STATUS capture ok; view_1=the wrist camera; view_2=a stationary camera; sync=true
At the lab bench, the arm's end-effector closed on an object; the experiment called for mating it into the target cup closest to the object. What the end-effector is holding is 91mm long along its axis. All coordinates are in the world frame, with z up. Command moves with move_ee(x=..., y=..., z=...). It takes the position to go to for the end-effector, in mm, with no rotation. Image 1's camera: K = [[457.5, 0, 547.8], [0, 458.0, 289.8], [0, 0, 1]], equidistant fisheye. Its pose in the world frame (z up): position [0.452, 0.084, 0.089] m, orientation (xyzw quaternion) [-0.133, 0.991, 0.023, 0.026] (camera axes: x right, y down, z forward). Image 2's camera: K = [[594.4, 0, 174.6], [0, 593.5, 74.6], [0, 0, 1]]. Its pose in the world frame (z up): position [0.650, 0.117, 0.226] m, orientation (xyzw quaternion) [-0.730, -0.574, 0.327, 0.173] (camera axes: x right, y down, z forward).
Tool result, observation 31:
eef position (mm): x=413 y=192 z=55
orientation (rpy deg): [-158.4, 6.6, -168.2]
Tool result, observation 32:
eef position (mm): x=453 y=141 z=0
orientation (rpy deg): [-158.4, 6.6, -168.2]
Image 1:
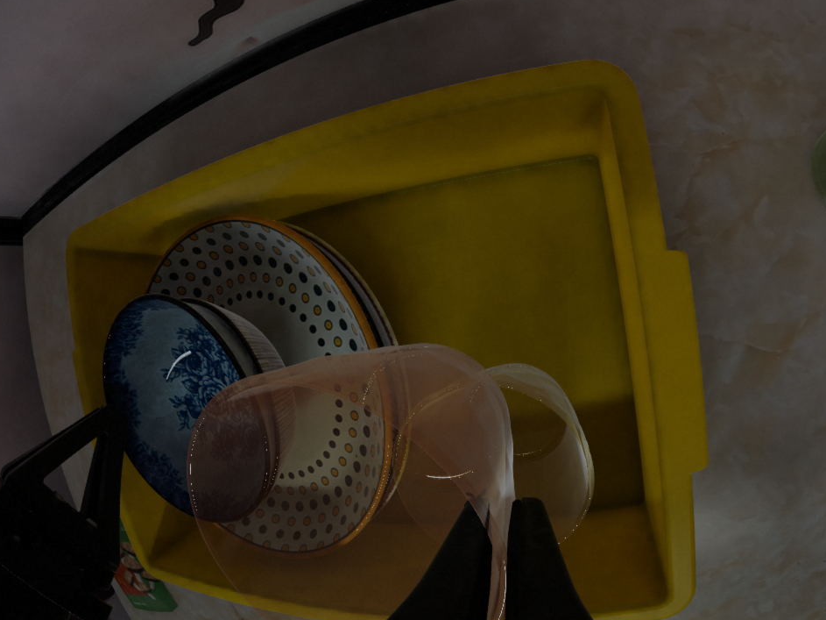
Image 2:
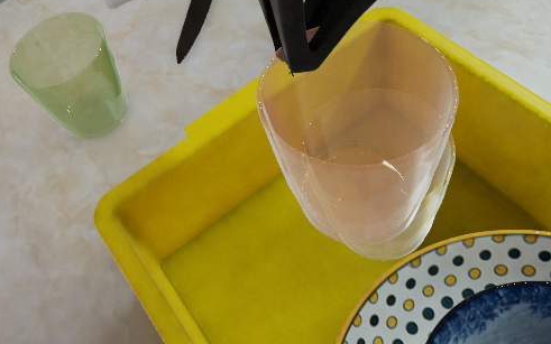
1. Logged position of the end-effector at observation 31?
x=413 y=192 z=55
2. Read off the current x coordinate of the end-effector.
453 mm
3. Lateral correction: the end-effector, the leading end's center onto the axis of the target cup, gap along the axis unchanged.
move_ee(x=426, y=160, z=0)
